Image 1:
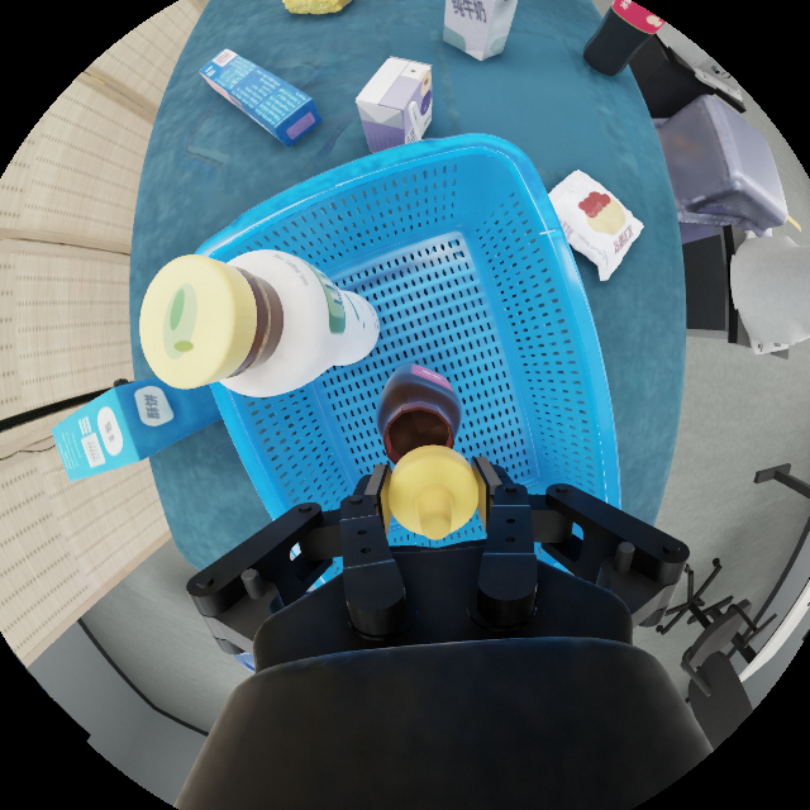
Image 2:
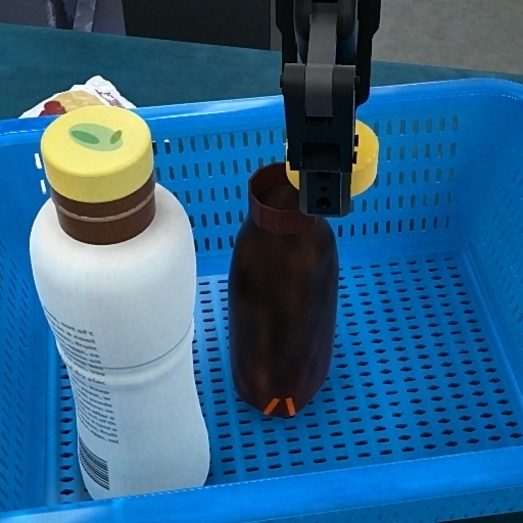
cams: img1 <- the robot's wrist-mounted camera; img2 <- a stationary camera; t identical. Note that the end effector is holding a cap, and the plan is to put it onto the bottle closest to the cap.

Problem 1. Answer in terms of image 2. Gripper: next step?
Shift the cap 20.3 mm left and 4.2 mm to the near side. Then guide it straight on.
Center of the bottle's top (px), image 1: [418, 441]
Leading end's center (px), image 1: [432, 484]
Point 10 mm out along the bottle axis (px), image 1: [418, 448]
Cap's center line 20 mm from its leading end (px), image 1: [434, 504]
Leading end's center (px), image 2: [331, 169]
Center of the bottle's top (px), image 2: [285, 186]
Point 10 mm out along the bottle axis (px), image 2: [286, 169]
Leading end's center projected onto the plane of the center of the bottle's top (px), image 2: [330, 181]
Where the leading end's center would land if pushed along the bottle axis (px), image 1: [432, 477]
